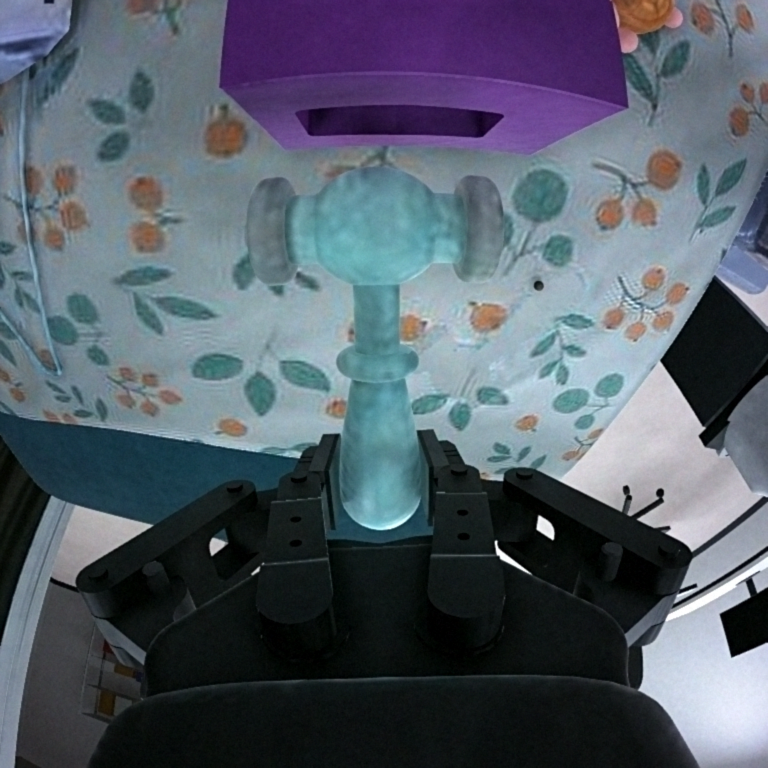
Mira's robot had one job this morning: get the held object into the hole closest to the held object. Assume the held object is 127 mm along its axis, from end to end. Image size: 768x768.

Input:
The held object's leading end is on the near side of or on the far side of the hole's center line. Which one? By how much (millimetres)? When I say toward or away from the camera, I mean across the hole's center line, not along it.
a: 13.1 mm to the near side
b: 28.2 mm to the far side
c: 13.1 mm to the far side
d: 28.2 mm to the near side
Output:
d
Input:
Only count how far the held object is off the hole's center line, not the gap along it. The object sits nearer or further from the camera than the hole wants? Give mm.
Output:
Nearer, 28.2 mm.
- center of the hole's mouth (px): [398, 121]
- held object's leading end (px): [374, 167]
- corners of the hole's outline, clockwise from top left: [292, 109], [508, 112], [480, 139], [310, 137]
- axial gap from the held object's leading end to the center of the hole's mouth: 24.6 mm
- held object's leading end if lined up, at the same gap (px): [399, 182]
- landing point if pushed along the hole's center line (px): [373, 95]
